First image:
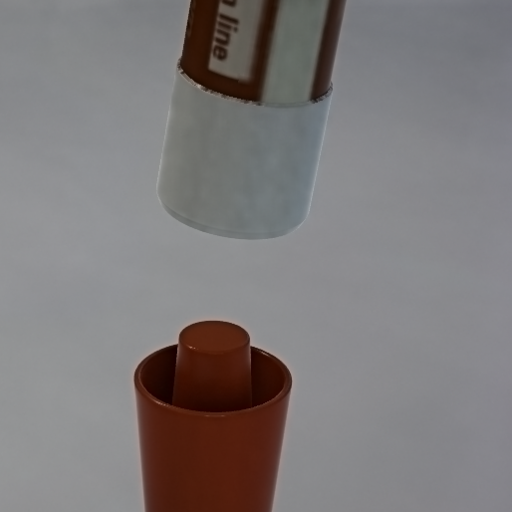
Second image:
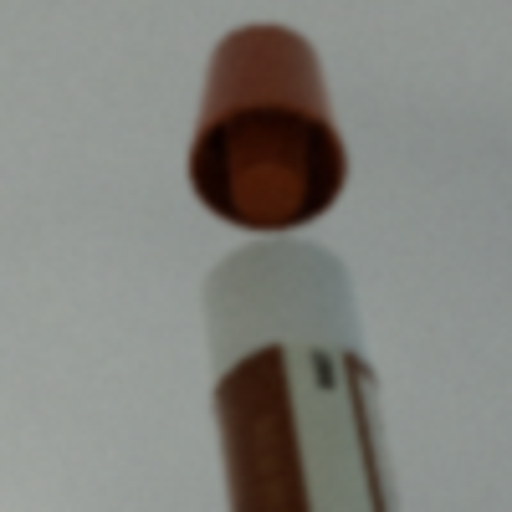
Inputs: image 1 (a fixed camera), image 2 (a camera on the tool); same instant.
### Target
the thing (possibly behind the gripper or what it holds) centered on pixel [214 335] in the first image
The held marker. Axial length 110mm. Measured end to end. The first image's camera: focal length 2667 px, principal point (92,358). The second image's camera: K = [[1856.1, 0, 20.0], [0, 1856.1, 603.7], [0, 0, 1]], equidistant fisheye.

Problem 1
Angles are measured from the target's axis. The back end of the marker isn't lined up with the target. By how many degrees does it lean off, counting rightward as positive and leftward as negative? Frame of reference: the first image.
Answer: +7.3°
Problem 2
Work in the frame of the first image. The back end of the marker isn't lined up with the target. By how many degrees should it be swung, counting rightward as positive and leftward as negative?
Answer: -7.3°
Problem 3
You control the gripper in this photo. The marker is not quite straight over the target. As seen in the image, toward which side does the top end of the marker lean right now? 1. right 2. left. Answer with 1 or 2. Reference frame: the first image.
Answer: 1
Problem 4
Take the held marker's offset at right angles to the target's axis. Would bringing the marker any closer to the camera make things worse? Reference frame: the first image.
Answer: Yes
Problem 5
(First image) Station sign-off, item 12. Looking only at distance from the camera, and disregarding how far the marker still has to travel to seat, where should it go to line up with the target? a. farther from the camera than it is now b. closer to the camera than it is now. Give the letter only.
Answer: a
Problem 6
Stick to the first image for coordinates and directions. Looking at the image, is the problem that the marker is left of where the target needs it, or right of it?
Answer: It's right of it.
